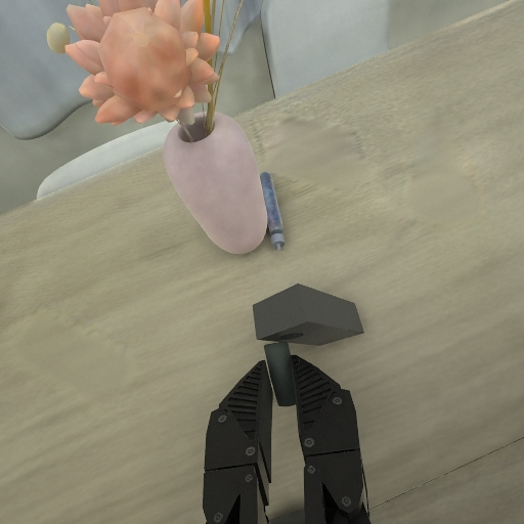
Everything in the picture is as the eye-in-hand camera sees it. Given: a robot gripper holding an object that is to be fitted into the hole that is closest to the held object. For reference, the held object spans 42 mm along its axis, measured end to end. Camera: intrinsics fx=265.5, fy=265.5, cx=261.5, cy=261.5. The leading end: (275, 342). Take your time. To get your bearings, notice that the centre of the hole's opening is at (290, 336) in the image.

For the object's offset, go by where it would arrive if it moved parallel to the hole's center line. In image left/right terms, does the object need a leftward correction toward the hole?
No
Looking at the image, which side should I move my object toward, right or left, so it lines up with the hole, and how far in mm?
Right, 12.0 mm
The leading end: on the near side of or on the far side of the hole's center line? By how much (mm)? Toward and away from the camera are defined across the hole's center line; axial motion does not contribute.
Hard to tell from this view: somewhere between 12.0 mm to the near side and 3.0 mm to the far side. A closer look or another angle would help.
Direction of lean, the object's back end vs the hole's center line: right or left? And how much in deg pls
1 degree right
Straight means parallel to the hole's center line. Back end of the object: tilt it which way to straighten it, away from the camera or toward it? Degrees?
Toward the camera, 11°
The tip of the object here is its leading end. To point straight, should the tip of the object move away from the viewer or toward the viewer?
away
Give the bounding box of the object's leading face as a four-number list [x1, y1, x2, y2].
[263, 340, 287, 344]
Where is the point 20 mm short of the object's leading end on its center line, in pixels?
(280, 371)
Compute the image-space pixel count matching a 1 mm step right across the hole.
1.3
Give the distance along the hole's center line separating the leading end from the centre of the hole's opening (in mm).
3.2
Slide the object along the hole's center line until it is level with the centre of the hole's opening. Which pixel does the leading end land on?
(274, 338)
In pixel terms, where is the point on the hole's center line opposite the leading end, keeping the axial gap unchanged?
(291, 340)
